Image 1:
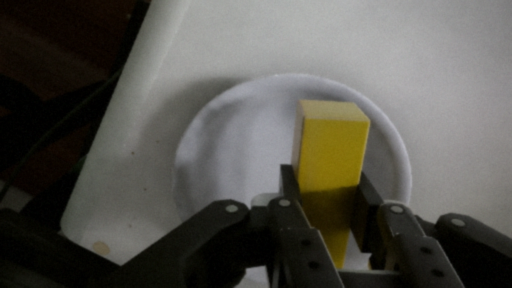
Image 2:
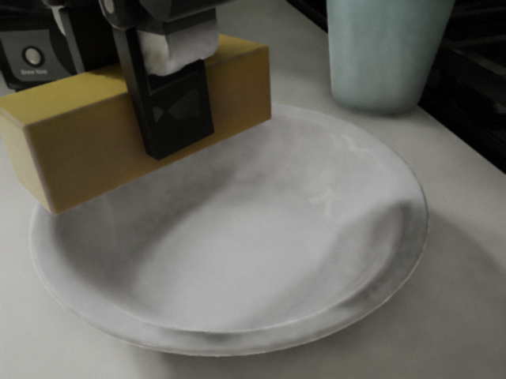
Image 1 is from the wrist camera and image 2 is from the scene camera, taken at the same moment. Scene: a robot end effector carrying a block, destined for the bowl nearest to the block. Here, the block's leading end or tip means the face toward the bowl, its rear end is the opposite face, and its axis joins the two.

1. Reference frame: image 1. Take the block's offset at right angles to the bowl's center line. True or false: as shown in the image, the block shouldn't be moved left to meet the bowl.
False

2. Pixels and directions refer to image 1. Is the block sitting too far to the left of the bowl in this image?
No

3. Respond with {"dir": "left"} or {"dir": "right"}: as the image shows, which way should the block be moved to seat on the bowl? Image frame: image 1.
{"dir": "left"}

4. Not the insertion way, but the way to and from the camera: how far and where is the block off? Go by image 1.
17.8 mm too close to the camera

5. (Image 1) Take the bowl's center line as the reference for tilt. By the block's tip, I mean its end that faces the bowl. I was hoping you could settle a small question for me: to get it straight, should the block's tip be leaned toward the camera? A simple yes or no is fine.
No

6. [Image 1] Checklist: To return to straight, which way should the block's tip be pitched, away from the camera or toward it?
The tip should be pitched 1.7° away from the camera.

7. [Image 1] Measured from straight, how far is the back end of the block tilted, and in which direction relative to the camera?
1.7°, away from the camera

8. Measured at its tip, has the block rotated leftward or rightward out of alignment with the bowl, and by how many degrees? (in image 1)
Leftward, 4.5°

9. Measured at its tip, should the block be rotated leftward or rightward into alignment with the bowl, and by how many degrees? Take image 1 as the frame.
Rightward, 4.5°

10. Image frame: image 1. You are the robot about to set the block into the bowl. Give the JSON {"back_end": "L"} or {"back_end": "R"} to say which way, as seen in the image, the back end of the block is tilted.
{"back_end": "R"}
